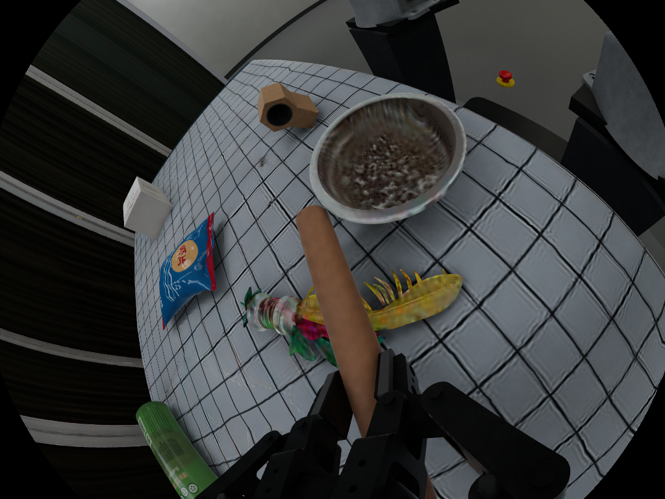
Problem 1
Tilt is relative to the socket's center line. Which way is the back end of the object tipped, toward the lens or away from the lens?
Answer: Toward the lens
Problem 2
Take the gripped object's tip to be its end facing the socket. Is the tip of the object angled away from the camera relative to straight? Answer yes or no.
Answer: yes
